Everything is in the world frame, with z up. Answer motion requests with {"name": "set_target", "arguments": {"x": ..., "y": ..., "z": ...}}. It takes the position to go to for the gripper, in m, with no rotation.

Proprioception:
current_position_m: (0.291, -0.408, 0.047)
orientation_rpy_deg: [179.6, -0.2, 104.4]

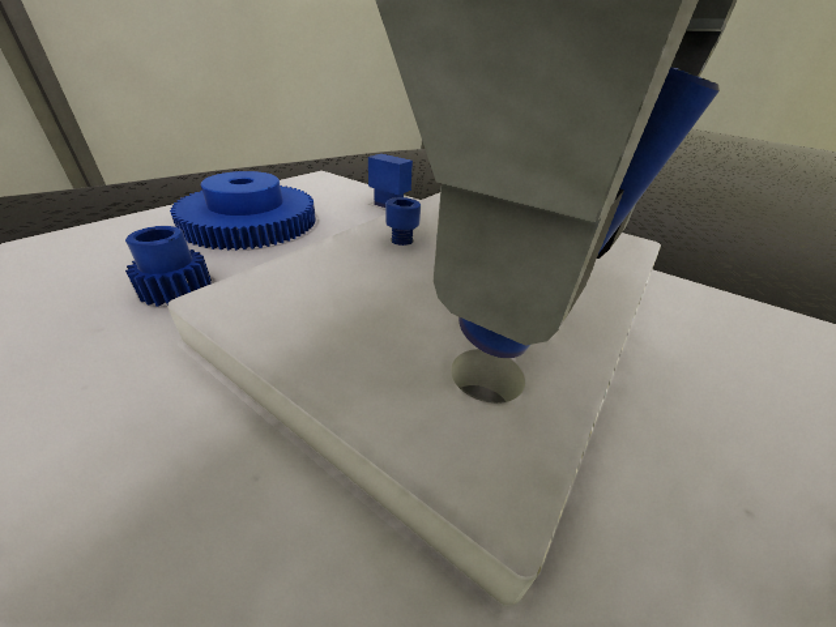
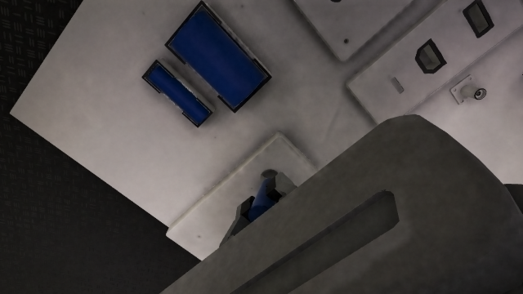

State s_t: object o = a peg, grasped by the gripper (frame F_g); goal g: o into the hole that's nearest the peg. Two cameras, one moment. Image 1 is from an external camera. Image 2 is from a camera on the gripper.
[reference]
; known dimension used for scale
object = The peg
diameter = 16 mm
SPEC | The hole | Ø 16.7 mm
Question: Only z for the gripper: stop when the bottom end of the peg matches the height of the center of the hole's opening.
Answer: {"name": "set_target", "arguments": {"x": 0.291, "y": -0.408, "z": 0.036}}
